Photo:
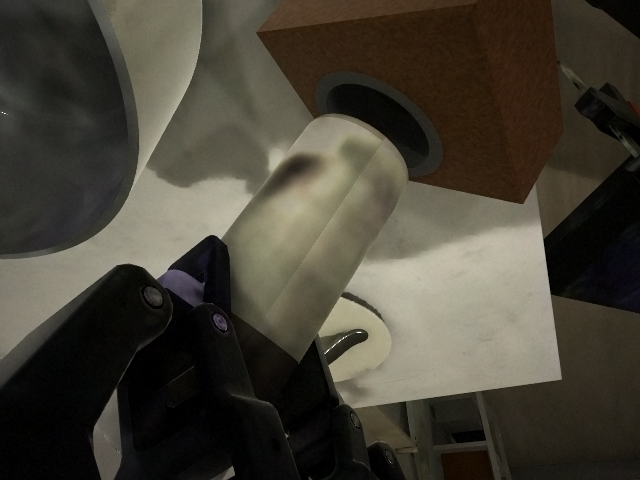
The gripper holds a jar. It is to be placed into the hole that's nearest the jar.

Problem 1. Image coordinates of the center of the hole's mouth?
(375, 129)
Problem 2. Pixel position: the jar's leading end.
(358, 155)
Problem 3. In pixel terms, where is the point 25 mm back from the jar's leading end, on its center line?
(325, 201)
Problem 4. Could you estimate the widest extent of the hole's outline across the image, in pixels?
118
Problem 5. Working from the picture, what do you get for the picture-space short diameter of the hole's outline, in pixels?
61
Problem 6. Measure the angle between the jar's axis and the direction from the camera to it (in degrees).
59
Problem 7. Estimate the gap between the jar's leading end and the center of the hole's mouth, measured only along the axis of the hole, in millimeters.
13.7
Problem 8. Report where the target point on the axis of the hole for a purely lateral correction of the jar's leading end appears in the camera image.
(357, 154)
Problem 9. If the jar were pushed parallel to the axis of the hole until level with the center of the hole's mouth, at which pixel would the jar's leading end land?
(376, 130)
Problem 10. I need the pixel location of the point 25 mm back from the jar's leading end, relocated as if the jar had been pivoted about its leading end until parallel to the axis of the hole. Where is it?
(325, 203)
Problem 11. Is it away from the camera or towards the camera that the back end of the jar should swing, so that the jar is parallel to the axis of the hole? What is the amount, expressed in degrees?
6 deg away
